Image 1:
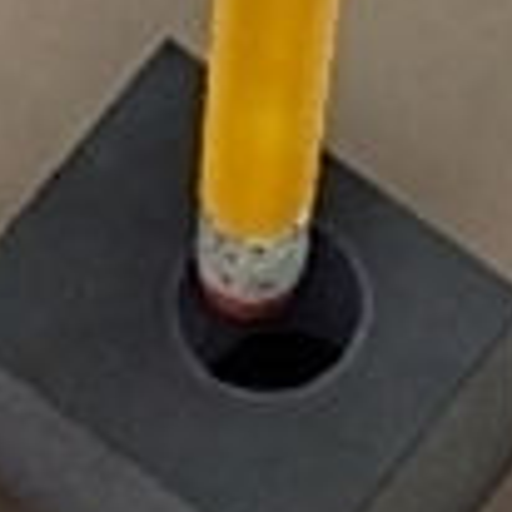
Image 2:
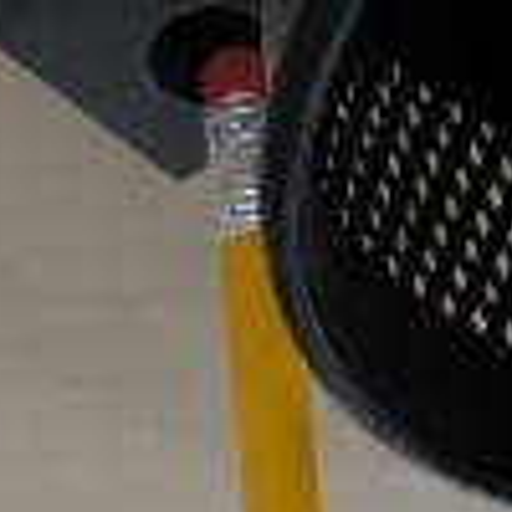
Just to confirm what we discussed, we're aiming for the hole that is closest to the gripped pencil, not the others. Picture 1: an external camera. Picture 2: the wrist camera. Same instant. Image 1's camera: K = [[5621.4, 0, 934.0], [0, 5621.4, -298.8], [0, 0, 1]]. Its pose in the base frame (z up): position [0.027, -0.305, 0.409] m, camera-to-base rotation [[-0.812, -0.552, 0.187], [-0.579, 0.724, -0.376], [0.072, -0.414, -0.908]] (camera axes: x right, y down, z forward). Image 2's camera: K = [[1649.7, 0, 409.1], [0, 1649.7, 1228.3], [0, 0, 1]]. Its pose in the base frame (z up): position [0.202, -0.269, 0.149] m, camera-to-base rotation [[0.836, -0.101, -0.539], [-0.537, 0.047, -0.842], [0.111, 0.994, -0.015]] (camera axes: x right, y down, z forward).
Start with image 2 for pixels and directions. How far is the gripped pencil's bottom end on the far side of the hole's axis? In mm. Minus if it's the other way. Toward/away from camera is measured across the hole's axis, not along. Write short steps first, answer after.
Image 2: leading end at [237, 66], hole at [214, 58]
Image 1: leading end at [249, 273], hole at [269, 303]
Let g be the gap along the axis, d the offset away from image 2's camera, and s the offset to the right in image 2
s ≈ 2.0 mm
In image 2 it looks 0.7 mm out along the axis: 0.8 g + 0.59 d = 0.7
In image 1 it looks -1.1 mm across the axis (right is positive): 0.98 d - 0.19 s = -1.1
Solving: g = 1.4 mm, d = -0.7 mm
Answer: -0.7

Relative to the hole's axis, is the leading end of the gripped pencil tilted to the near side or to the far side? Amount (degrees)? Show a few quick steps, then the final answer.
If it were straight, the gripped pencil would be seen about 54° from end-on
It's seen about 58° from end-on
Its back end leans 58 - 54 = 4° to the far side, so its leading end points to the near side
Answer: near side, 4°

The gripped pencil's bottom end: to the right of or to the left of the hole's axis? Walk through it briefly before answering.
Leading end at [237, 66], hole at [214, 58]
Gap along the axis ≈ 1.5 mm
Pushed straight in, it lands at [235, 51]
Its miss has a component of 21.8 px right
Scale that way ≈ 10.71 px/mm
Offset = 21.8 / 10.71 = 2.0 mm
Answer: right
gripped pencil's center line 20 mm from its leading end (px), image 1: [259, 172]
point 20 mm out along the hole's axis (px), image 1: [258, 207]
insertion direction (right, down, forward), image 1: [-0.07, 0.41, 0.91]
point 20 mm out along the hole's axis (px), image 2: [238, 269]
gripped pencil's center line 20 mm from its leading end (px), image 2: [259, 286]
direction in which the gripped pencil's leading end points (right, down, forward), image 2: [-0.10, -0.99, -0.06]
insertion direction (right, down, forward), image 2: [-0.11, -0.99, 0.01]
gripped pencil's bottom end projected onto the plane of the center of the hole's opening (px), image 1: [250, 280]
